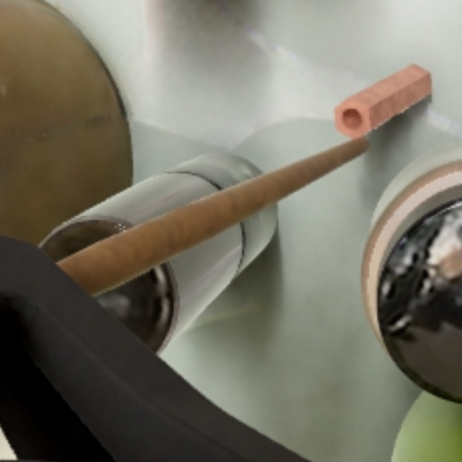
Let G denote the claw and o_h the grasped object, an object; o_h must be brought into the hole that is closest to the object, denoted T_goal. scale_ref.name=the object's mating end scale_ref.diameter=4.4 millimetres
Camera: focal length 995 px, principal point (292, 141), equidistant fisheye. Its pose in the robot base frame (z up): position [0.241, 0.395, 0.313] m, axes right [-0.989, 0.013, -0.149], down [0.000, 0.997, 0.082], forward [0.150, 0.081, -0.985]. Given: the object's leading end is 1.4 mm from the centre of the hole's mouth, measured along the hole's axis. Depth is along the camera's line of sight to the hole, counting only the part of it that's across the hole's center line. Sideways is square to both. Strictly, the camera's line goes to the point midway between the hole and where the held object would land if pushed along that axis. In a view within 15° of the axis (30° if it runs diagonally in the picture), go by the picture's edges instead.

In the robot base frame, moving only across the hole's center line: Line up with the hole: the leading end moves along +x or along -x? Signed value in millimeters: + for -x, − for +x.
-3.3

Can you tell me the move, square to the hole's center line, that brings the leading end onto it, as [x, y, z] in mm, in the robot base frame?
[3.3, -5.4, -0.2]

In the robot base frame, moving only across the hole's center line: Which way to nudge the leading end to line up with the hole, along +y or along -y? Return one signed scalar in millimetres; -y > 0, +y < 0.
5.4

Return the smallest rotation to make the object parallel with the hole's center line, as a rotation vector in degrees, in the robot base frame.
[-7, 6, 1]

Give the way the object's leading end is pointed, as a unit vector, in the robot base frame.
[-0.23, -0.06, -0.97]

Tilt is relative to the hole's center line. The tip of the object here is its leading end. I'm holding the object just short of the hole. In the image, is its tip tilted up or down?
Down

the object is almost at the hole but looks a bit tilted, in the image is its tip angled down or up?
its tip is angled down.

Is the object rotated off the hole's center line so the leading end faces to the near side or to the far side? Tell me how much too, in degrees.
far side, 9 degrees

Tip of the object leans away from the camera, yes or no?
Yes

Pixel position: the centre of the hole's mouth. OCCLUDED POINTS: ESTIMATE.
(352, 119)

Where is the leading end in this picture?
(364, 143)

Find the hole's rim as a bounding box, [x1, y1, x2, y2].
[341, 108, 362, 130]

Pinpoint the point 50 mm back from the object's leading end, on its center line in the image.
(280, 183)

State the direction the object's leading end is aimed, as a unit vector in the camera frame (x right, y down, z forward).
[0.38, -0.14, 0.92]

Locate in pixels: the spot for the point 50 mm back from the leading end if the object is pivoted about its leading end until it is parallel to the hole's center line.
(255, 212)

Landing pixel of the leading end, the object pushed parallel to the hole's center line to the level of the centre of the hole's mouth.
(366, 142)
